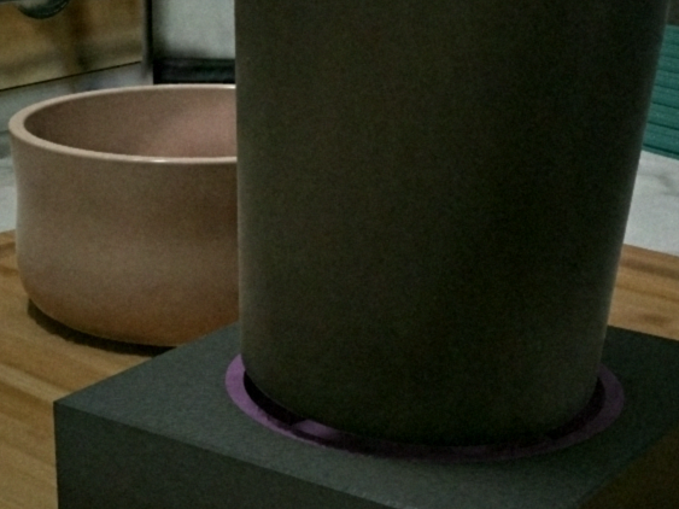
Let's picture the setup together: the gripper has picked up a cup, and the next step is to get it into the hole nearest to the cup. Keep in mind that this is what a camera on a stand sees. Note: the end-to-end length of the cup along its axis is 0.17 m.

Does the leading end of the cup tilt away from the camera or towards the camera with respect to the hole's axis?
away
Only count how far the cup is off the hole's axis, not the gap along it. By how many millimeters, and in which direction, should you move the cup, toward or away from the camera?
4.8 mm away from the camera
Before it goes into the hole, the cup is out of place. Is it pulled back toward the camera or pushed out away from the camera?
Pulled back
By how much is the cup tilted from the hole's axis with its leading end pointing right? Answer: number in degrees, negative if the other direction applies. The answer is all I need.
-3
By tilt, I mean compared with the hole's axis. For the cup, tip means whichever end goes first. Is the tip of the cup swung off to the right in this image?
No.
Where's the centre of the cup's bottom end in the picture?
[416, 369]
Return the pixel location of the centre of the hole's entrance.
[423, 380]
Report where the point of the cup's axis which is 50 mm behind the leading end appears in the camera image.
[435, 132]
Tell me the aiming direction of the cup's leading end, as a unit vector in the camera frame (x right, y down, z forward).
[-0.07, 0.93, 0.36]
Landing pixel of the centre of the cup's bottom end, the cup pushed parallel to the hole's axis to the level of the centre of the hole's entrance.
[415, 388]
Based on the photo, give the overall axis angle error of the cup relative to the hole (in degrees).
4 deg
